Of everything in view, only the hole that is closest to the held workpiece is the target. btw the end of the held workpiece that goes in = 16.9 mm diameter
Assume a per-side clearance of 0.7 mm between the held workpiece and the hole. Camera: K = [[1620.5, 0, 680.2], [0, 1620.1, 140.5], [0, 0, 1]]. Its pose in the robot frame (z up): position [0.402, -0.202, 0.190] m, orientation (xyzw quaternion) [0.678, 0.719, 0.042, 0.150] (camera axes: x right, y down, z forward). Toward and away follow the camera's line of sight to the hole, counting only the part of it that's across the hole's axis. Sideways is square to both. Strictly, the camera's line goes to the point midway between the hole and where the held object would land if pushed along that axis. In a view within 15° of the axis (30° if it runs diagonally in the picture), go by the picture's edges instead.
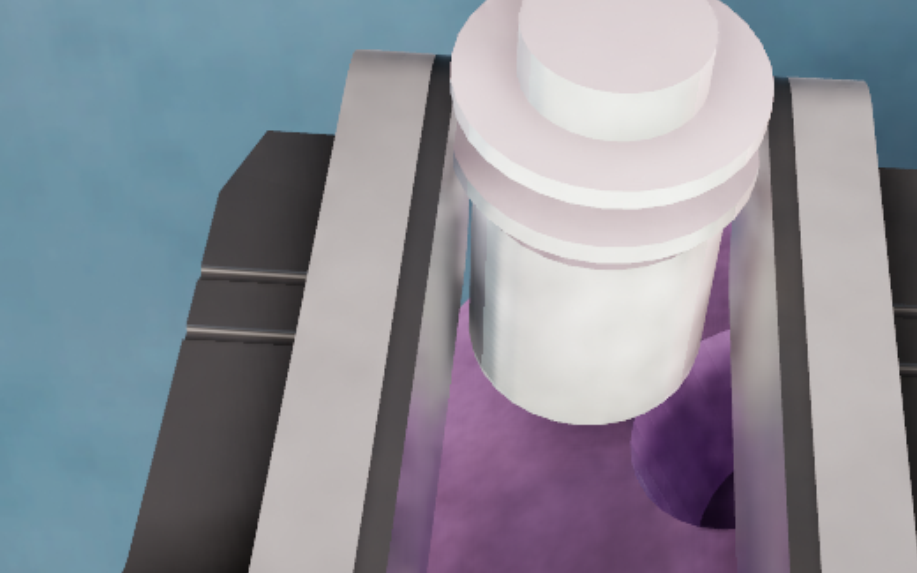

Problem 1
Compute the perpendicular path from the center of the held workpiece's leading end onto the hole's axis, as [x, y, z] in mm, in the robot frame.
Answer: [-1.7, 9.3, 2.3]

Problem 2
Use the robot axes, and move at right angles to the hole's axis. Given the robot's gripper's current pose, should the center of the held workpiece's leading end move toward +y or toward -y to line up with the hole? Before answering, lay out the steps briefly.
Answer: Move to the right ≈ 7.5 mm, along [-0.48, 0.81, -0.34]
Move further from the camera ≈ -6.2 mm, along [-0.31, -0.52, -0.80]
y: 7.5 × 0.81 + -6.2 × -0.52 = 9.3 mm
=> +y

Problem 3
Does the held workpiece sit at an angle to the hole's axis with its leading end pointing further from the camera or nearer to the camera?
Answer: further

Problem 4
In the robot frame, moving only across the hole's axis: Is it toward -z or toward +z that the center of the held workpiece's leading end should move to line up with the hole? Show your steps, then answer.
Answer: Move to the right ≈ 7.5 mm, along [-0.48, 0.81, -0.34]
Move further from the camera ≈ -6.2 mm, along [-0.31, -0.52, -0.80]
z: 7.5 × -0.34 + -6.2 × -0.8 = 2.4 mm
=> +z

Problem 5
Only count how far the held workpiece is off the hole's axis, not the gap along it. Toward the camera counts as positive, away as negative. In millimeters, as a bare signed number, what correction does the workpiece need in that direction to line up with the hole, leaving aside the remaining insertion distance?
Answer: 6.2

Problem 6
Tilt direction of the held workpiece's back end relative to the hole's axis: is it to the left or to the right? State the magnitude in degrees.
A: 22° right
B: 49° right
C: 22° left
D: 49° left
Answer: A

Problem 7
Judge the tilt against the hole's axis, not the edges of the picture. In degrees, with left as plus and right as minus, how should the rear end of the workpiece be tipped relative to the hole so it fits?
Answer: +22°

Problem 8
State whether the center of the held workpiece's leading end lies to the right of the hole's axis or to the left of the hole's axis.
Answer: left

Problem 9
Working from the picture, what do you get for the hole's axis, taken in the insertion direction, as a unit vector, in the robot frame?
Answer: [0.82, 0.28, -0.50]
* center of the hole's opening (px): (745, 421)
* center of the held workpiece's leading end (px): (583, 339)
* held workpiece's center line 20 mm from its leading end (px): (604, 154)
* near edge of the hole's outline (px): (797, 509)
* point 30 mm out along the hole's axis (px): (606, 152)
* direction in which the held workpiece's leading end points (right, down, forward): [-0.11, 0.69, 0.72]
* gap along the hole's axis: 10.0 mm
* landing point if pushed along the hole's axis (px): (629, 416)
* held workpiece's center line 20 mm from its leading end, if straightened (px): (474, 156)
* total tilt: 25°
